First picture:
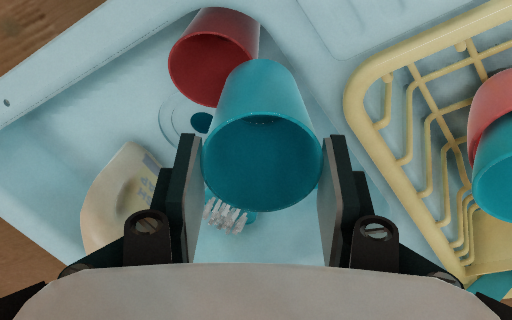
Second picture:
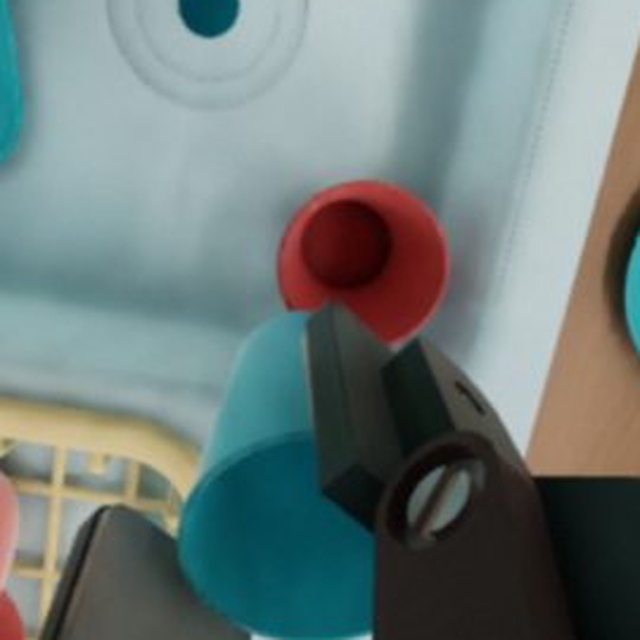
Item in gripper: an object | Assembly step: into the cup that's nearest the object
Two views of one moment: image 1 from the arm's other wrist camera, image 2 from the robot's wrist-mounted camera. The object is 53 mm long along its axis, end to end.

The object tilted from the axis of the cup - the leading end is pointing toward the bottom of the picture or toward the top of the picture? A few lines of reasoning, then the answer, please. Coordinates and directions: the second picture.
Leading end at (304, 373)
50 mm back along its center line: (315, 532)
If it were straight, that would be at (311, 474)
The difference has a component of 61.8 px toward the bottom of the picture
At about 6.01 px/mm, that's 61.8 / 6.01 = 10.3 mm
Its tail end leans asin(10.3 / 50) = 12° that way, so its leading end points toward the top of the picture
Answer: Up

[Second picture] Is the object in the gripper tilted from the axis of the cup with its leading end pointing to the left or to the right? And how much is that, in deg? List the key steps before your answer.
Leading end at (304, 373)
50 mm back along its center line: (315, 532)
If it were straight, that would be at (311, 474)
The difference has a component of 4.4 px to the right
At about 6.61 px/mm, that's 4.4 / 6.61 = 0.7 mm
Its tail end leans asin(0.7 / 50) = 1° that way, so its leading end points to the left
Answer: Left, 1°

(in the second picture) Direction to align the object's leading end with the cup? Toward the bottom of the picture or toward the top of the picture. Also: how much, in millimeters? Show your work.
Leading end at (304, 373), cup at (362, 268)
Gap along the axis ≈ 18.2 mm
Pushed straight in, it lands at (303, 351)
Its miss has a component of 83.1 px toward the bottom of the picture
Scale that way ≈ 3.99 px/mm
Offset = 83.1 / 3.99 = 20.8 mm
Answer: Up, 20.8 mm

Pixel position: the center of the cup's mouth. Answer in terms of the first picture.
(211, 72)

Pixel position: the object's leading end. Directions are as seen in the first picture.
(260, 92)

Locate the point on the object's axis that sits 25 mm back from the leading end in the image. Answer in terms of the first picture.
(260, 122)

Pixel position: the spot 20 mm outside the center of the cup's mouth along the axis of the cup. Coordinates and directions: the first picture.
(202, 98)

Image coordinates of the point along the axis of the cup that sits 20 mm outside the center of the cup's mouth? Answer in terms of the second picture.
(372, 282)

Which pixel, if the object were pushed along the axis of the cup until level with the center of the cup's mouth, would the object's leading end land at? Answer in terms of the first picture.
(265, 68)

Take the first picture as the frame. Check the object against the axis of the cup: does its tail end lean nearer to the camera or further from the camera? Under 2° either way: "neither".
Nearer

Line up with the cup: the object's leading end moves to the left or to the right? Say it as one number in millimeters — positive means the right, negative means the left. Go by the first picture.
-23.0
